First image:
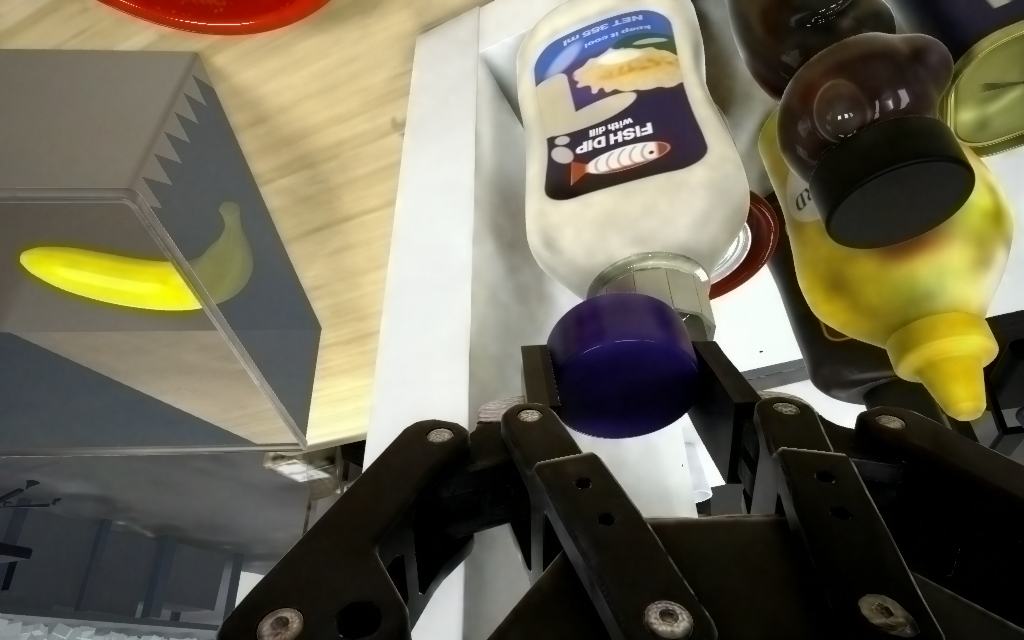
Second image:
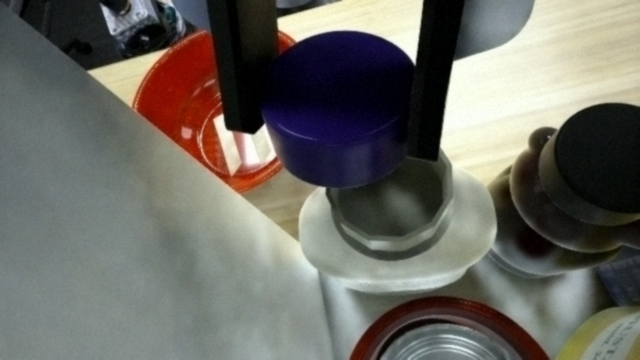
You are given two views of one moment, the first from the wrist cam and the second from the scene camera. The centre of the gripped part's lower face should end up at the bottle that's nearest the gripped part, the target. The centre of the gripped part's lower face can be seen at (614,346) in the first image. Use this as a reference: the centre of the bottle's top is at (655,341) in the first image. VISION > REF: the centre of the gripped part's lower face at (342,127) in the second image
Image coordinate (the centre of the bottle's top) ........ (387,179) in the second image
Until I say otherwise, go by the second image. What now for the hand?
Swing the gripped part's back end 6 degrees left and 12 degrees toward the camera, pivoting on its leading end. Move the gripped part 9.2 mm right and 15.6 mm toward the camera. Then slide it straight on.
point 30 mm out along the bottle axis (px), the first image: (671,433)
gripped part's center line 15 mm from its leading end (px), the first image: (623,387)
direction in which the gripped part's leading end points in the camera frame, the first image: [-0.03, -0.68, 0.73]
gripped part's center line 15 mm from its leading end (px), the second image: (337,88)
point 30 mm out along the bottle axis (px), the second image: (382,132)
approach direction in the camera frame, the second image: [0.19, 0.34, 0.92]
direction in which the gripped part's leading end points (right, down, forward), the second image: [0.13, 0.55, 0.83]
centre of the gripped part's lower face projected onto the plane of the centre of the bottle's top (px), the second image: (345,138)
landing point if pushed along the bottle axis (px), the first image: (611,323)
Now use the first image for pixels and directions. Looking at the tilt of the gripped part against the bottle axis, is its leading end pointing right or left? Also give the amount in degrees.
left, 4 degrees
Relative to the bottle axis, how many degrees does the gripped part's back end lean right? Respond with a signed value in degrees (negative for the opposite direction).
4
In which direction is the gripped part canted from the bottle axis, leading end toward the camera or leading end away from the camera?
away
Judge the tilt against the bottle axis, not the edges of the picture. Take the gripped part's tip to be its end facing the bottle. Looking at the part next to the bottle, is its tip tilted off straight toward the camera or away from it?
Its tip is tilted off away from the camera.
